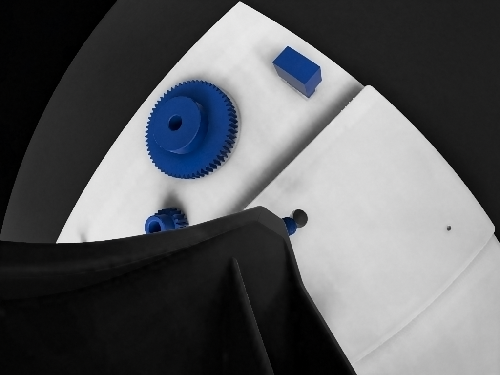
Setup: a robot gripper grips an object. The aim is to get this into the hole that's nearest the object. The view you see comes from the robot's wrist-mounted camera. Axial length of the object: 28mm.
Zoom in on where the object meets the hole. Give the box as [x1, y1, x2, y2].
[250, 180, 350, 280]
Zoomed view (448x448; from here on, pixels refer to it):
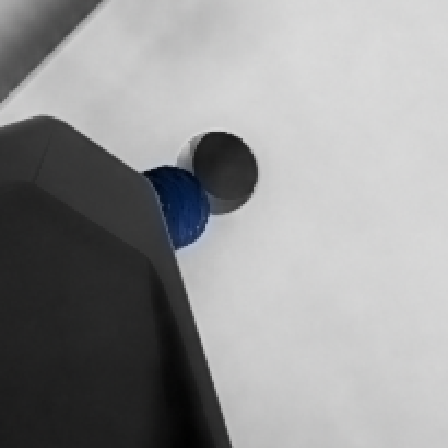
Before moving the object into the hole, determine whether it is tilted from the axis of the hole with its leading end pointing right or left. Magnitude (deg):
Can't tell exactly from this view: probably between 29° left and 19° right. I'd look again from closer, or from another side.
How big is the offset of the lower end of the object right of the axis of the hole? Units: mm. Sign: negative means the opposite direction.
-3
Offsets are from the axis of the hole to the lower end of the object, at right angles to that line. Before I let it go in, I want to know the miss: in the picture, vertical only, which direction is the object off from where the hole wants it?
Down
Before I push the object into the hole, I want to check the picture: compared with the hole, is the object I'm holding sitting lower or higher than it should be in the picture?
lower
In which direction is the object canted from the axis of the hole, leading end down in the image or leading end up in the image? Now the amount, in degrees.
Unclear from this view: probably between 9° up and 39° down. A closer look or another angle would help.
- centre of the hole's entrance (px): x=216, y=172
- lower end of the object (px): x=170, y=206
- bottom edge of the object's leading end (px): x=171, y=248
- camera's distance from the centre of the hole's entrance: 12.7 cm
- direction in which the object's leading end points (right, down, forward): [0.51, -0.02, 0.86]
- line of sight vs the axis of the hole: 8°
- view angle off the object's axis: 24°
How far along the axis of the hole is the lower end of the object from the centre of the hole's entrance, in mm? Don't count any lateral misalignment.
Can't tell exactly from nearly end-on: roughly 13 to 26 mm. A look from the side would help.
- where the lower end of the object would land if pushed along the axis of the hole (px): x=191, y=191
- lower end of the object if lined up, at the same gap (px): x=198, y=185
